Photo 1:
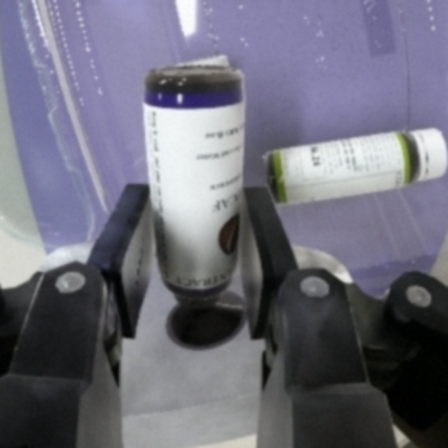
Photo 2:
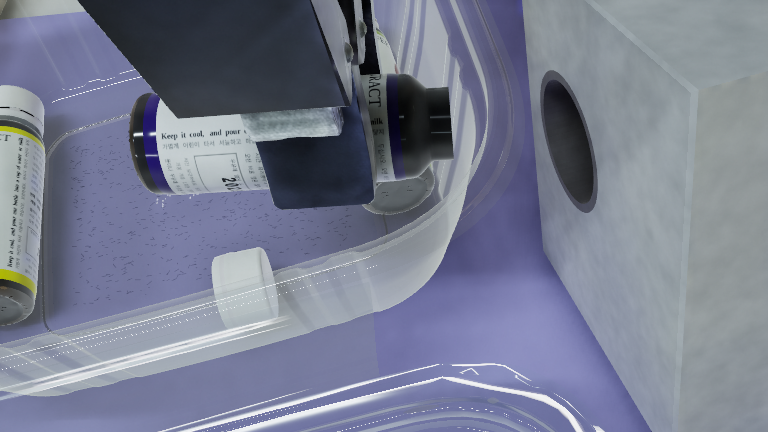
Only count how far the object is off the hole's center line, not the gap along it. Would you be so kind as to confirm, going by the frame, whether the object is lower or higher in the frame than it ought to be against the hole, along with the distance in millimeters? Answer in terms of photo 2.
Higher, 11 mm
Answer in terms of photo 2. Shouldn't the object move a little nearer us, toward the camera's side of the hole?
No
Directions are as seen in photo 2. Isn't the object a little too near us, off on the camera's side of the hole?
Yes
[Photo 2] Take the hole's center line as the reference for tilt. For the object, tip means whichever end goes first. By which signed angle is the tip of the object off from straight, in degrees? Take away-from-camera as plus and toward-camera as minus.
-8°
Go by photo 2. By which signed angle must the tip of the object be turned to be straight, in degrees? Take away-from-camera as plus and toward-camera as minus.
+8°
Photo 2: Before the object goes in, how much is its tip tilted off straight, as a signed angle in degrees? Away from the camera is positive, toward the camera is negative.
-8°
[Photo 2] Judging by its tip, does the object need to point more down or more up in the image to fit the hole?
up
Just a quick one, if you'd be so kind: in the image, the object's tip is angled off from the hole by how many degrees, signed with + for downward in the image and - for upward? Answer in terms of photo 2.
+12°
